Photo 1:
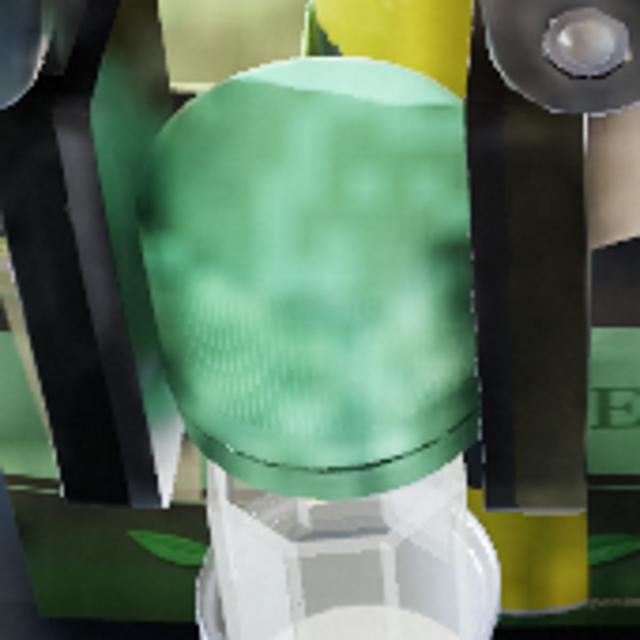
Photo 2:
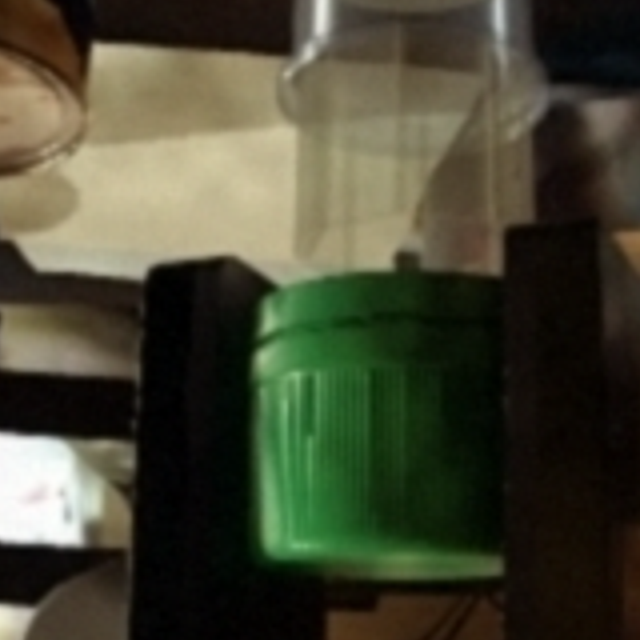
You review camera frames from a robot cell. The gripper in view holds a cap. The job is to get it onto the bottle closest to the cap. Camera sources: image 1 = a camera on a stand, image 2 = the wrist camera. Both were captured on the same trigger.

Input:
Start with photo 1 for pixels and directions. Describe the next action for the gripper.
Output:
Tilt the cap's rear end 3 deg away from the camera, pivoting on its leading end. Move the cap 3 mm towards the camera. Then push it straight on.
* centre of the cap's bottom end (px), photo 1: (341, 372)
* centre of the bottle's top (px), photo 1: (335, 457)
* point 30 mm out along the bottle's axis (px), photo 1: (301, 146)
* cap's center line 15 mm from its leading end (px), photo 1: (323, 228)
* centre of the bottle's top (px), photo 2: (413, 254)
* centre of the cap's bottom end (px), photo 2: (407, 311)
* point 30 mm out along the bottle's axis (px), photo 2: (409, 606)
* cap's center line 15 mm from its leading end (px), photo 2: (408, 493)
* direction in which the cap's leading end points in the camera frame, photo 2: [0.01, -0.97, 0.24]
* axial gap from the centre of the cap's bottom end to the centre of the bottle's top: 6 mm
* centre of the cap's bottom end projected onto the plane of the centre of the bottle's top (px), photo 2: (407, 242)
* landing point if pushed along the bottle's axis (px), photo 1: (347, 429)
